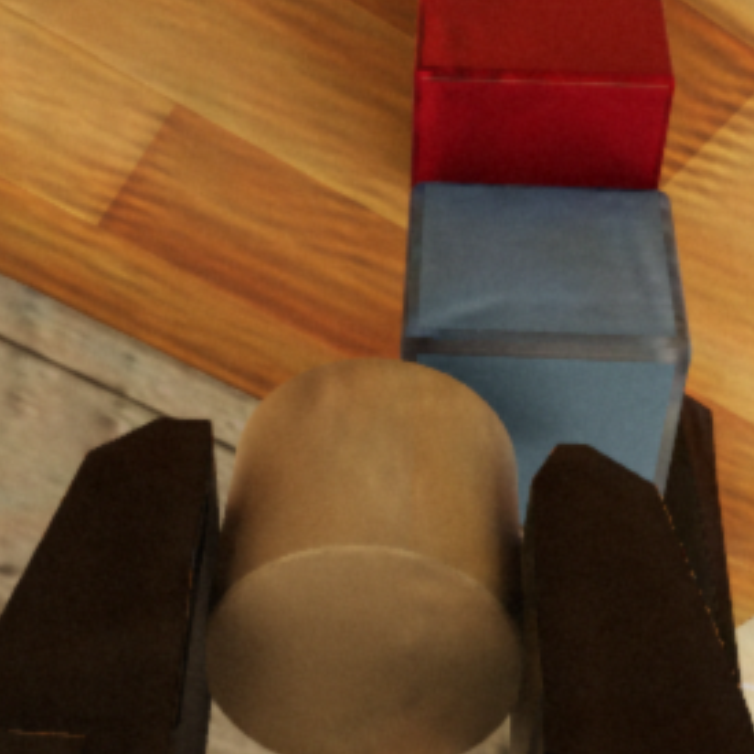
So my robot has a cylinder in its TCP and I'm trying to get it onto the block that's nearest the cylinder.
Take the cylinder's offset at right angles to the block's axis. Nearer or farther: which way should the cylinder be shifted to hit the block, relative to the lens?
Farther
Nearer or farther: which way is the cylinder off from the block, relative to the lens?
Nearer
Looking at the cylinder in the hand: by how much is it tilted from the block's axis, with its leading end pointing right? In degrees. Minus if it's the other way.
-1
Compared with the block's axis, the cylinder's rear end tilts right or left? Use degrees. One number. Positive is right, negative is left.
1
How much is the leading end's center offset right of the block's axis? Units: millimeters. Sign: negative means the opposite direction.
-17.0
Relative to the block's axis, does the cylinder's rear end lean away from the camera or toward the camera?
Toward
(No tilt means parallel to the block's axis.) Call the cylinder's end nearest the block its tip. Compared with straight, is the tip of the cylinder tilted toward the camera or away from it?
The tip is tilted 8° away from the camera.
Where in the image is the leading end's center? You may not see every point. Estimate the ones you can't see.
[376, 470]
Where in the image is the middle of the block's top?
[536, 445]
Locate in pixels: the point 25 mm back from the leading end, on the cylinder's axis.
[364, 640]
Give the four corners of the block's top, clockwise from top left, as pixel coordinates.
[400, 340], [695, 351], [657, 539], [396, 528]
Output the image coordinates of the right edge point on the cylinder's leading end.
[517, 472]
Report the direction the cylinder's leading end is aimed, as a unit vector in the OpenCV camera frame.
[0.05, -0.60, 0.80]
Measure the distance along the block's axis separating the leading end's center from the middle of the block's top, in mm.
8.3 mm
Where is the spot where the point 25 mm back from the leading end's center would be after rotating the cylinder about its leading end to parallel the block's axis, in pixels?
[362, 664]
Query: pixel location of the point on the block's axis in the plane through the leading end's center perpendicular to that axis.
[537, 501]
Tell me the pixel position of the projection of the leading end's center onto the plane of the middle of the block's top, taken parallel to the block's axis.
[379, 415]
